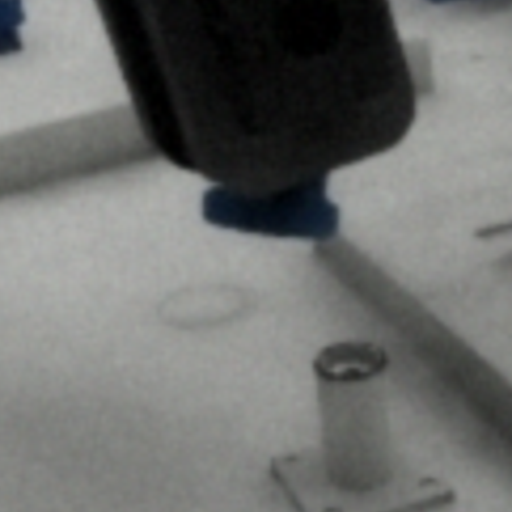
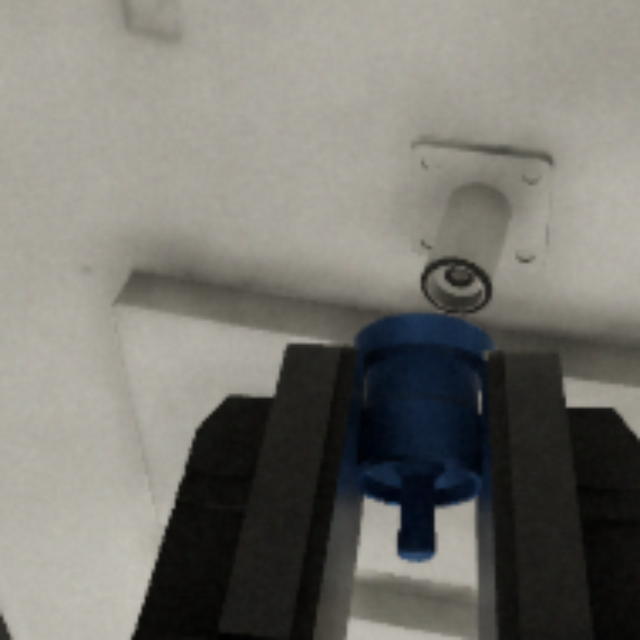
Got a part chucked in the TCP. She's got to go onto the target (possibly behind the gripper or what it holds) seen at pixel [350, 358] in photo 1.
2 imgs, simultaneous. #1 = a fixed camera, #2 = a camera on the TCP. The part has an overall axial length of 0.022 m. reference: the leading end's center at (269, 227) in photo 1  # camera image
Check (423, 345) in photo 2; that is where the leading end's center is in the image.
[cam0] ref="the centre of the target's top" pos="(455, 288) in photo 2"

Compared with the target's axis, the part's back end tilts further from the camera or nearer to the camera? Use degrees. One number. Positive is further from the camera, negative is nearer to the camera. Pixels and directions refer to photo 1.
16
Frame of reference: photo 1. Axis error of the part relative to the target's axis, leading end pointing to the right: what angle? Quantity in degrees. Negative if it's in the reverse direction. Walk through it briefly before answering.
Leading end at (269, 227)
10 mm back along its center line: (279, 133)
If it were straight, that would be at (255, 138)
The difference has a component of 23.7 px to the right
At about 9.75 px/mm, that's 23.7 / 9.75 = 2.4 mm
Its back end leans asin(2.4 / 10) = 14° that way, so its leading end points to the left
Answer: -14
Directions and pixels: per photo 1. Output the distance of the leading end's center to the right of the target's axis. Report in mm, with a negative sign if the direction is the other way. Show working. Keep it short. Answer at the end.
Leading end at (269, 227), target at (350, 358)
Gap along the axis ≈ 17.8 mm
Pushed straight on, it lands at (288, 375)
Its miss has a component of 63.0 px to the left
Scale that way ≈ 8.89 px/mm
Offset = 63.0 / 8.89 = 7.1 mm
Answer: -7.1
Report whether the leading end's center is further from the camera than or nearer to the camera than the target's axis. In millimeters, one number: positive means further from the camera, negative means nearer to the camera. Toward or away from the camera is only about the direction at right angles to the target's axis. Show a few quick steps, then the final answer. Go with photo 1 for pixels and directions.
Photo 1: leading end at (269, 227), target at (350, 358)
Photo 2: leading end at (423, 345), target at (455, 288)
Let g be the gap along the axis, d the offset away from photo 1's camera, and s the offset to the right in photo 1
s ≈ -7.1 mm
In photo 1 it looks 14.3 mm out along the axis: 0.88 g + 0.48 d + 0.01 s = 14.3
In photo 2 it looks -1.4 mm across the axis (right is positive): 0.99 d - 0.14 s = -1.4
Solving: g = 17.6 mm, d = -2.4 mm
Answer: -2.4
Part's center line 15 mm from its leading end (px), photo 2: (417, 484)
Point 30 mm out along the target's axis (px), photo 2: (395, 484)
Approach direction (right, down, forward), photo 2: [0.24, -0.51, 0.83]
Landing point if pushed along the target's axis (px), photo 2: (457, 238)
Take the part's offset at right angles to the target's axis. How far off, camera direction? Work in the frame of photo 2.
7.3 mm too close to the camera.
